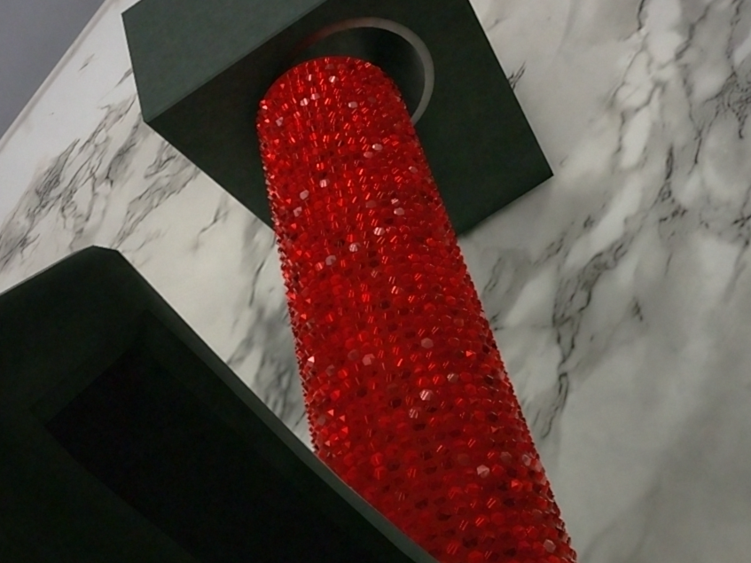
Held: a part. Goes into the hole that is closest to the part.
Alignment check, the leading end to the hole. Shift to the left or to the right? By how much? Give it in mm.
right, 7.9 mm

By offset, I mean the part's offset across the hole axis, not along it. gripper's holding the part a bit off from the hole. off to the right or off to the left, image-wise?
to the left

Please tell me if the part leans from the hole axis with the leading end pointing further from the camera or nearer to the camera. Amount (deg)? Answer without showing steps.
0°

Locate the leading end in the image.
(329, 111)

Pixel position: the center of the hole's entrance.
(353, 95)

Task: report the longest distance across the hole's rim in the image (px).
154 px

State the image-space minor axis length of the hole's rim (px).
120 px

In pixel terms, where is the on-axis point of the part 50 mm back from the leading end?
(368, 253)

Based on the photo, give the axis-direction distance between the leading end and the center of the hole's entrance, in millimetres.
3.2 mm

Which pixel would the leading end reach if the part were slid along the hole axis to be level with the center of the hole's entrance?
(326, 104)

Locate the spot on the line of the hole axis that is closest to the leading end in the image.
(357, 102)
